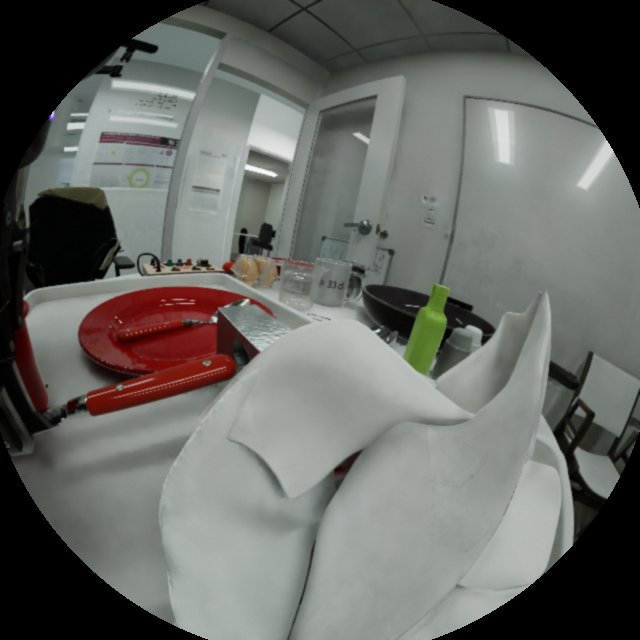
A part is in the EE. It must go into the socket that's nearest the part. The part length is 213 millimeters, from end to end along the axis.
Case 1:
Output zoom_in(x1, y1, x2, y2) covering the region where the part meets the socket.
zoom_in(110, 280, 280, 450)
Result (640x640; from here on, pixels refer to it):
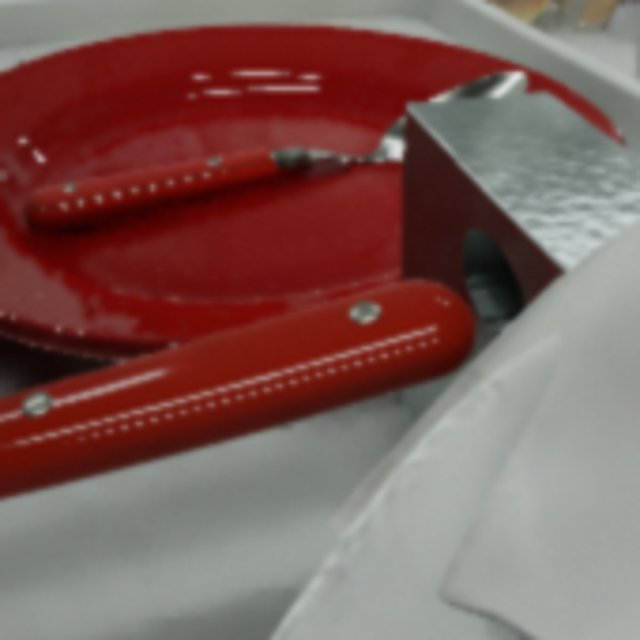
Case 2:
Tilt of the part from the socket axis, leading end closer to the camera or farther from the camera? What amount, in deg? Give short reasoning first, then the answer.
If it were straight, the part would be seen about 69° from end-on
It's seen about 72° from end-on
Its tail end leans 72 - 69 = 3° farther from the camera, so its leading end points closer to the camera
So: closer, 3°
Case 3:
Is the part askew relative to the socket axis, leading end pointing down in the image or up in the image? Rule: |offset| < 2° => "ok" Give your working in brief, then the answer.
Leading end at (470, 314)
50 mm back along its center line: (158, 404)
If it were straight, that would be at (151, 379)
The difference has a component of 27.0 px down in the image
At about 7.47 px/mm, that's 27.0 / 7.47 = 3.6 mm
Its tail end leans asin(3.6 / 50) = 4° that way, so its leading end points up in the image
So: up
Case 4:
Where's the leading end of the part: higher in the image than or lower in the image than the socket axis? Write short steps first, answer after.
Leading end at (470, 314), socket at (492, 286)
Gap along the axis ≈ 5.3 mm
Pushed straight in, it lands at (500, 307)
Its miss has a component of 22.4 px down in the image
Scale that way ≈ 6.38 px/mm
Offset = 22.4 / 6.38 = 3.5 mm
So: lower
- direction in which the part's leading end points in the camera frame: [0.73, -0.19, 0.66]
